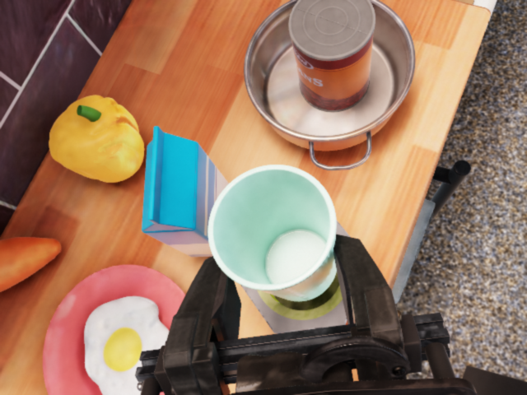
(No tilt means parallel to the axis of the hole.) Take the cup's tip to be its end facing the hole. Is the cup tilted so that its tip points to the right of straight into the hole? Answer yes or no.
yes
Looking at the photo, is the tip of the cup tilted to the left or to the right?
To the right.
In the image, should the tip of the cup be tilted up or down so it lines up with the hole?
up
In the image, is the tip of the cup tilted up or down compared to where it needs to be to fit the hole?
down
